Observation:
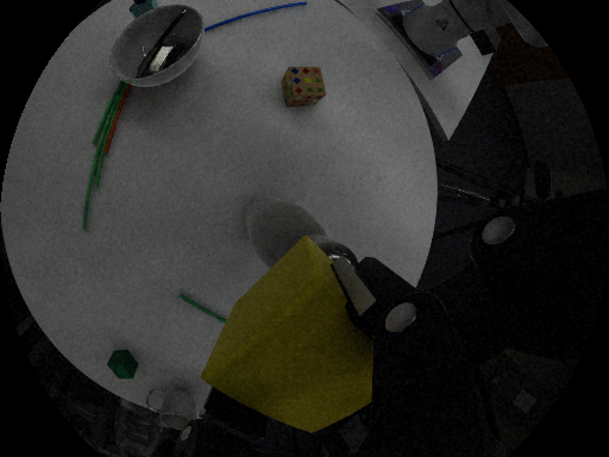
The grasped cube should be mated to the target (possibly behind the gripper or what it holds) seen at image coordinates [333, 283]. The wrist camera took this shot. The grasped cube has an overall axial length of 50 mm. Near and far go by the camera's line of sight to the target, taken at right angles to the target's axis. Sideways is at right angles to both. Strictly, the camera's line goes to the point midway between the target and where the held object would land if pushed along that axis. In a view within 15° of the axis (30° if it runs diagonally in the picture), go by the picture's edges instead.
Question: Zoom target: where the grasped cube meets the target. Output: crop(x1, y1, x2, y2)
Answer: crop(220, 140, 460, 380)
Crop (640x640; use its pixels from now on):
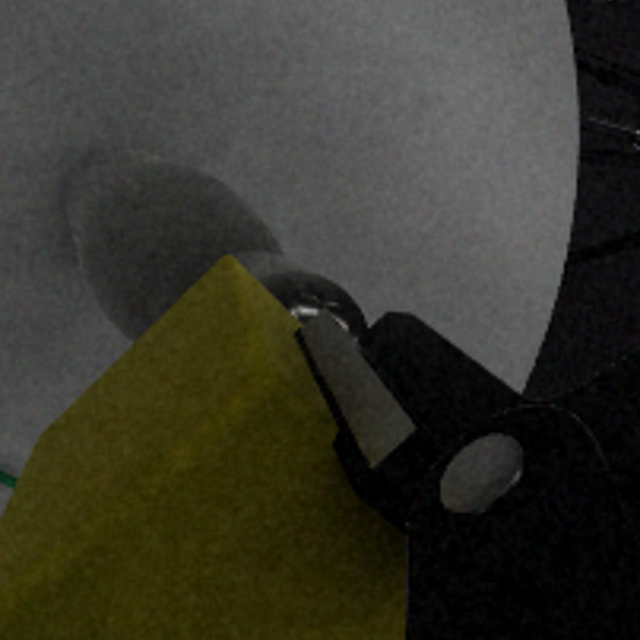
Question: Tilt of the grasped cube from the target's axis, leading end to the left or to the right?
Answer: right
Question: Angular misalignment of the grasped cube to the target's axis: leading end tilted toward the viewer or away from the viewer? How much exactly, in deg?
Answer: away, 11.2 degrees
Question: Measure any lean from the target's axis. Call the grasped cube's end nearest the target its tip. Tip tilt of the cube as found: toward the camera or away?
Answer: As found, the tip is tilted 11.2° away from the camera.
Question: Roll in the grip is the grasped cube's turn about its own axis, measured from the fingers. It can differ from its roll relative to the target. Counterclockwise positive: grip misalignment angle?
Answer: +1.8°
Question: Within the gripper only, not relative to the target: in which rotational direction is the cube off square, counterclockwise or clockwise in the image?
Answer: Counterclockwise
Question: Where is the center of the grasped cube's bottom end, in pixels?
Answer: [225, 438]
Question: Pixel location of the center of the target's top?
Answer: [301, 383]
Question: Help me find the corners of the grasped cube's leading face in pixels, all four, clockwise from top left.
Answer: [37, 435], [227, 249], [407, 426], [224, 576]
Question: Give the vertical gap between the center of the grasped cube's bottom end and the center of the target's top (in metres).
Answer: 0.0101 m
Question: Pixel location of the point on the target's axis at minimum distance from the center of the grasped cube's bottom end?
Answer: [324, 405]
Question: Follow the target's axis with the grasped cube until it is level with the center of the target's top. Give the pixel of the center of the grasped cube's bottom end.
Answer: [209, 412]
